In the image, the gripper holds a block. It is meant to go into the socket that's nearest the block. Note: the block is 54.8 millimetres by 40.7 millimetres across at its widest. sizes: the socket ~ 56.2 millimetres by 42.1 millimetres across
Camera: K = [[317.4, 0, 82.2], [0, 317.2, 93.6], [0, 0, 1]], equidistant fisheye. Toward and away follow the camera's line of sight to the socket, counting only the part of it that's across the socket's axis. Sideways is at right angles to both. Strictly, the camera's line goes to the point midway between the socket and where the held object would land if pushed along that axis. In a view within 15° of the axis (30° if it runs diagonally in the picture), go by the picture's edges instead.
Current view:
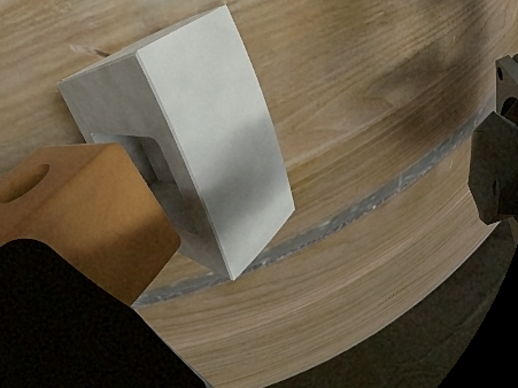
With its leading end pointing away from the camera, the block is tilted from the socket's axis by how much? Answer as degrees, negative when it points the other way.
7
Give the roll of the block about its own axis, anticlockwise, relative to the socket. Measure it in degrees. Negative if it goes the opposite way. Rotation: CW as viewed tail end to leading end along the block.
0
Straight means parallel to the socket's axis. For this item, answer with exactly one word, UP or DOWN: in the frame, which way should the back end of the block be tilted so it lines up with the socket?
UP
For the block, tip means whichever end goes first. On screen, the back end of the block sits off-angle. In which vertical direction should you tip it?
Up
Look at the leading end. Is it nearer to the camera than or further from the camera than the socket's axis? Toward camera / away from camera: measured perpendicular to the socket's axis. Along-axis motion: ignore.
Nearer
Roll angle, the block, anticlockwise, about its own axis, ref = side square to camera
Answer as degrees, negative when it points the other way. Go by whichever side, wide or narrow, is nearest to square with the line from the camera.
-27
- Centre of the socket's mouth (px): (137, 178)
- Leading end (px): (105, 187)
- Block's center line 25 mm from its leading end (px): (54, 236)
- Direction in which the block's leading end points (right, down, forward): [0.68, -0.53, 0.50]
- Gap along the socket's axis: 16.8 mm
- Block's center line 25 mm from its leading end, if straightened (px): (45, 225)
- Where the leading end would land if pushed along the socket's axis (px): (142, 161)
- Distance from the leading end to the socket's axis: 14.7 mm
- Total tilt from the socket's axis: 13°
